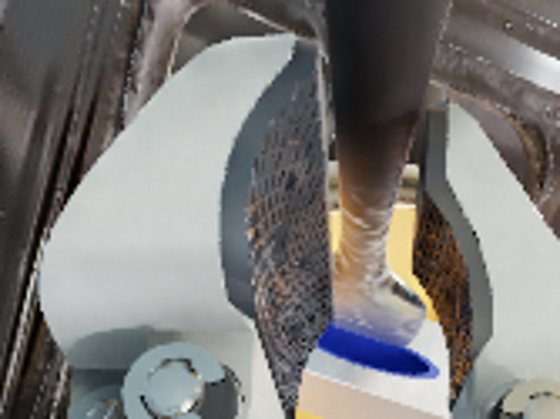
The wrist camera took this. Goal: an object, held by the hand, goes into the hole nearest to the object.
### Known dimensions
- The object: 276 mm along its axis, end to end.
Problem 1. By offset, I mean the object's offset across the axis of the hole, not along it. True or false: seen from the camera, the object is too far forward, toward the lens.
False

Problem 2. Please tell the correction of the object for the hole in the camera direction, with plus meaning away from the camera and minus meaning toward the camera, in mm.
-4.4 mm

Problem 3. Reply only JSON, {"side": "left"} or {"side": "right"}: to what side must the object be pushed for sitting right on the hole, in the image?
{"side": "right"}

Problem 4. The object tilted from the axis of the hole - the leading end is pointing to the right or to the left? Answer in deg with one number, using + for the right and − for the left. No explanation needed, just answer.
1

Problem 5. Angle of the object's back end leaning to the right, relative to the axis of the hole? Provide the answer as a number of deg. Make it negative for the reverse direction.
-1

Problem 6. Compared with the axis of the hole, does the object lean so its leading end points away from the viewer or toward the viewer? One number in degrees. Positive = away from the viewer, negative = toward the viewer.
8

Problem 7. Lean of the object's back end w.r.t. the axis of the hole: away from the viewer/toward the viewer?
toward
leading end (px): [354, 332]
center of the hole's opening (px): [366, 349]
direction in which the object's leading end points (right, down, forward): [-0.05, 0.20, 0.98]

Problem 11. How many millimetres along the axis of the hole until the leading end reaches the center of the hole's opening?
Hard to tell from this far: probably 0 to 16 mm. A closer look would settle it.
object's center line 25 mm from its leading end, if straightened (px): [359, 302]
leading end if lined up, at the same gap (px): [367, 347]
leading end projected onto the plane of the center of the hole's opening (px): [354, 334]
